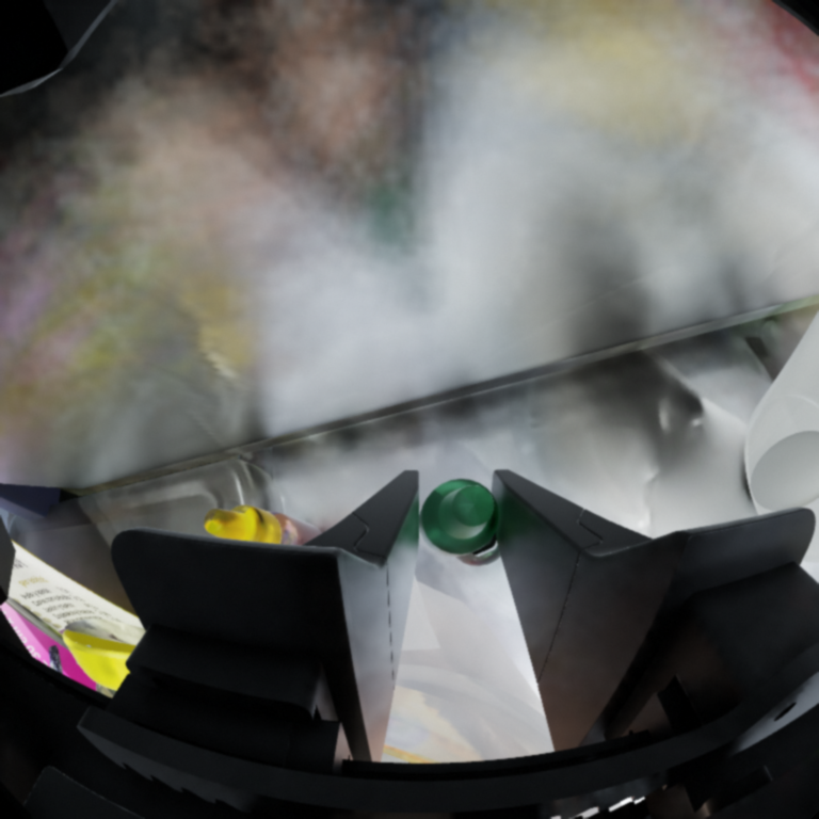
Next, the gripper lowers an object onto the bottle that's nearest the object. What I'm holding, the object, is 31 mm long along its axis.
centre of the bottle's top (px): [474, 529]
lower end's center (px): [454, 521]
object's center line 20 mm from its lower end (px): [461, 510]
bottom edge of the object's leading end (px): [455, 557]
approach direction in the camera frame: [0.26, 0.39, 0.88]

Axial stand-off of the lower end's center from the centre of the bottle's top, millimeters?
Can't tell exactly from nearly end-on: roughly 8 to 22 mm. A look from the side would settle it.
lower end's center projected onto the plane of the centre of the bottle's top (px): [460, 526]

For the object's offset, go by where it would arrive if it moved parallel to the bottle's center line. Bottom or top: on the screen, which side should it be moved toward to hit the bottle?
bottom

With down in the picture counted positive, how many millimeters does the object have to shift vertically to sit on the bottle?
1.2 mm

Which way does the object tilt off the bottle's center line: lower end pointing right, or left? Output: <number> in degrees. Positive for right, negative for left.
-14

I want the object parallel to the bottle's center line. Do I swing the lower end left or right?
right
